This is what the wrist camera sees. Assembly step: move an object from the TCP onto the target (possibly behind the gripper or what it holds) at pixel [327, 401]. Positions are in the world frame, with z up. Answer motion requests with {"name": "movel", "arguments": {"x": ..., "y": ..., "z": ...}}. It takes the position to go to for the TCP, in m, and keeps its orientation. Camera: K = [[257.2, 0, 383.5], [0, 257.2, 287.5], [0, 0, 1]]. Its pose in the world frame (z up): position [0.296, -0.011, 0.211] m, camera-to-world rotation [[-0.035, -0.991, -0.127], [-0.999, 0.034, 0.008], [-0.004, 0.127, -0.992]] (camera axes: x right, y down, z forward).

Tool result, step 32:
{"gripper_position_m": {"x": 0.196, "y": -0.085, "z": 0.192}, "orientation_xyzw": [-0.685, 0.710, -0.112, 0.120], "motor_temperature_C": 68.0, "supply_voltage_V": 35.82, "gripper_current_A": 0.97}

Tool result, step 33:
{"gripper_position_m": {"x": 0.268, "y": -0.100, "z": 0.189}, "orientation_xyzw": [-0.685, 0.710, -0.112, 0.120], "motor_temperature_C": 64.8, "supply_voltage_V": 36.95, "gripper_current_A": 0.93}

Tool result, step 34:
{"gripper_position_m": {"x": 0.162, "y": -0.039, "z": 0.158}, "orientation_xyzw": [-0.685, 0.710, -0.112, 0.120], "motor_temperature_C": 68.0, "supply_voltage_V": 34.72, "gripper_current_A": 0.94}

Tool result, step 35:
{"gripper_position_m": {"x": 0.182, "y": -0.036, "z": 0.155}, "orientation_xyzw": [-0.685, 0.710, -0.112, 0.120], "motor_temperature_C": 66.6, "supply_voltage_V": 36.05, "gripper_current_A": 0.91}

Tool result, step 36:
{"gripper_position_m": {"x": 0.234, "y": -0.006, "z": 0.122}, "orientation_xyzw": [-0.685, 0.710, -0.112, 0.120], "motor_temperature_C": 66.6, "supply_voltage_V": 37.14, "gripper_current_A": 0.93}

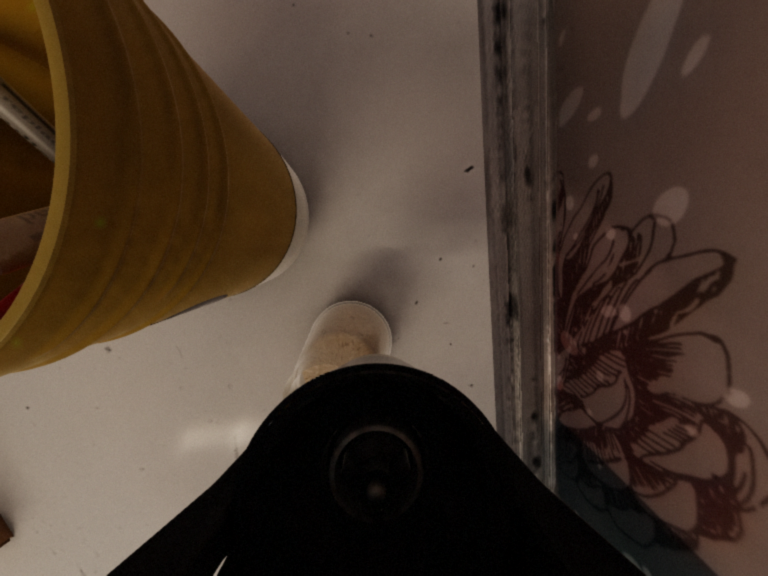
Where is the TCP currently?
{"x": 0.234, "y": -0.006, "z": 0.122}
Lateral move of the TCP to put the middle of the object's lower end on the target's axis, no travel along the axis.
{"name": "movel", "arguments": {"x": 0.235, "y": 0.016, "z": 0.122}}
